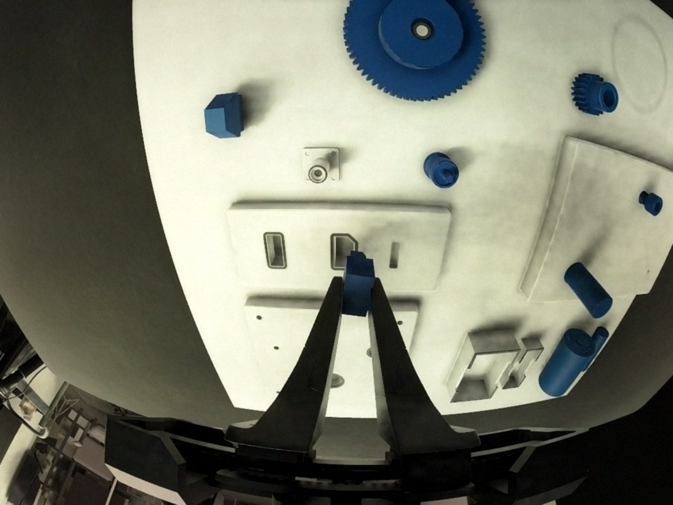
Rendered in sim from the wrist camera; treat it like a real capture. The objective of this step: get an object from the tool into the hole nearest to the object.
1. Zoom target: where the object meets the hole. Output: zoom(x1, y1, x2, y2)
zoom(290, 210, 420, 340)
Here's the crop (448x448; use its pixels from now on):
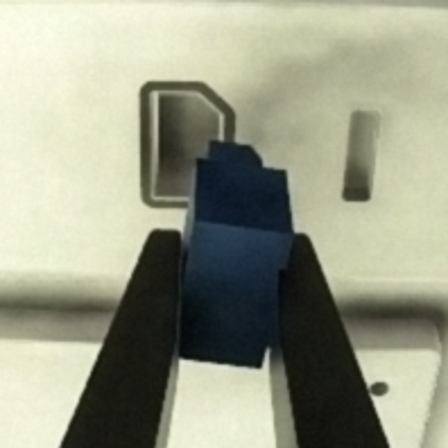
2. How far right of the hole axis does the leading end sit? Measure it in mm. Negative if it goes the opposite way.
6
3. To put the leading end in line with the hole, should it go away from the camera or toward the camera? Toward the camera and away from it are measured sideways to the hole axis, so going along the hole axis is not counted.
Toward
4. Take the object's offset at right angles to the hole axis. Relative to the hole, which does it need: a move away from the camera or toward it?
toward
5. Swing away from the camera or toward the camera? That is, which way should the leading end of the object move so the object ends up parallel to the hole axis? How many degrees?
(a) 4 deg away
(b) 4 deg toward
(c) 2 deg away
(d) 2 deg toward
b
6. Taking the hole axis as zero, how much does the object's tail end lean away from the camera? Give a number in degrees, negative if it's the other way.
-4
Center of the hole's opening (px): (187, 147)
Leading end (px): (227, 193)
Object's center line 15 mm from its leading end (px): (228, 250)
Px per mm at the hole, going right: 6.5
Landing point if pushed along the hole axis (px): (227, 156)
